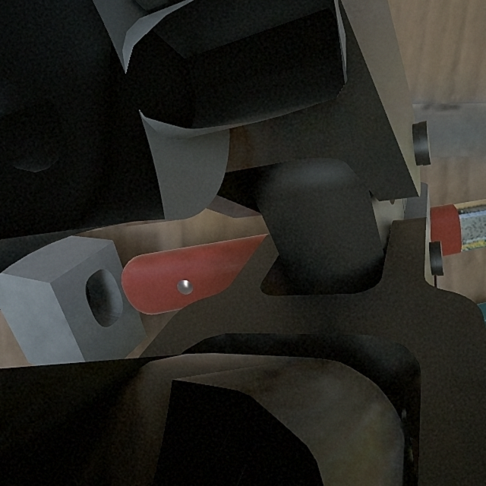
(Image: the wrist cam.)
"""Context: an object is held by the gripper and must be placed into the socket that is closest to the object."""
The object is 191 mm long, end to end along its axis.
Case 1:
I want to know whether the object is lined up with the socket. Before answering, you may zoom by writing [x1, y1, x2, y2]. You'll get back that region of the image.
[50, 170, 280, 400]
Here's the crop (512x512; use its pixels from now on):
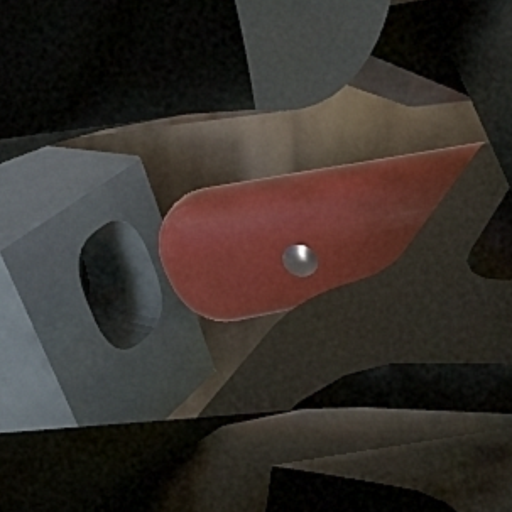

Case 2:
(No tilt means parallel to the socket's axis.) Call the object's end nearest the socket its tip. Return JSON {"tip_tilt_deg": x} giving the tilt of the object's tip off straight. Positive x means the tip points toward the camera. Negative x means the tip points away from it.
{"tip_tilt_deg": 14.1}

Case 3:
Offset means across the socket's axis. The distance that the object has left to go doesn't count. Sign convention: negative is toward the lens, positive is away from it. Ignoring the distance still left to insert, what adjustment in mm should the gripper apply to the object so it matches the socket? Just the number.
2.6

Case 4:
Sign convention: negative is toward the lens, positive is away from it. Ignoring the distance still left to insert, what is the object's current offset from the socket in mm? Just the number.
-2.6

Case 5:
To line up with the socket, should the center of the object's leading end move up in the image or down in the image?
Down

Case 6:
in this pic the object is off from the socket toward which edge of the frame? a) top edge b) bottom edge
a
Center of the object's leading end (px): (171, 263)
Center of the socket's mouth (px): (122, 285)
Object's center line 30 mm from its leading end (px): (397, 223)
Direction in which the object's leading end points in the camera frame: [-0.96, 0.18, 0.22]
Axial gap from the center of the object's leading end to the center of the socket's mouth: 10.3 mm
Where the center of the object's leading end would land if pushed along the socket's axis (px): (114, 253)
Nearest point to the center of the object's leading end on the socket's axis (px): (178, 297)
